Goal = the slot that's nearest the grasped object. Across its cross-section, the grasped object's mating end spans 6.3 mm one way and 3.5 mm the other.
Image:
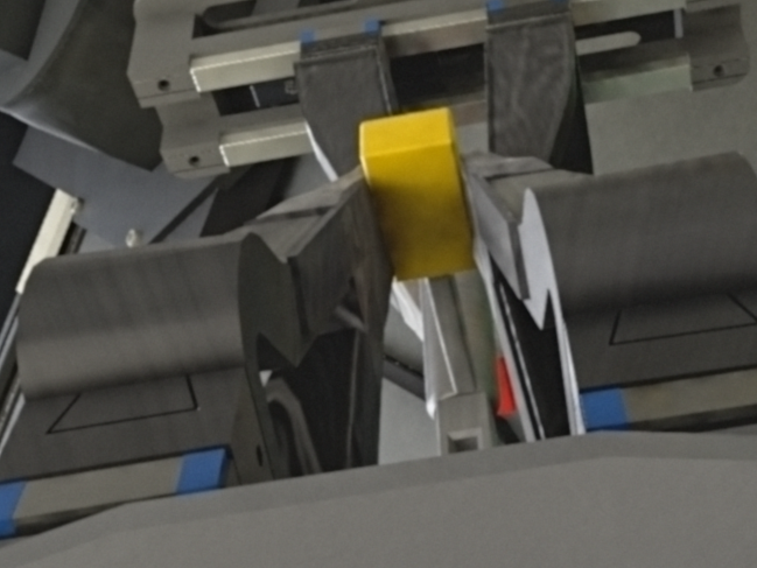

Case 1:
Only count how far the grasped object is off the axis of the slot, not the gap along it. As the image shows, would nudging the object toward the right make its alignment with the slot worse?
Yes
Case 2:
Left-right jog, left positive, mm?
3 mm
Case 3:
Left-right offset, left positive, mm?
-3 mm
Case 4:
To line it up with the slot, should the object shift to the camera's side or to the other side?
the other side
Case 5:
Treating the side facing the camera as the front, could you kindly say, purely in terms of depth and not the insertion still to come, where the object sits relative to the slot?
In front of it
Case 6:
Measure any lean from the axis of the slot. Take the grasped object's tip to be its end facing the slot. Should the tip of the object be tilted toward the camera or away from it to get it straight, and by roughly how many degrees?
Away from the camera, 3°
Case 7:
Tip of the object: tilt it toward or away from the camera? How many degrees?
Away, 3°
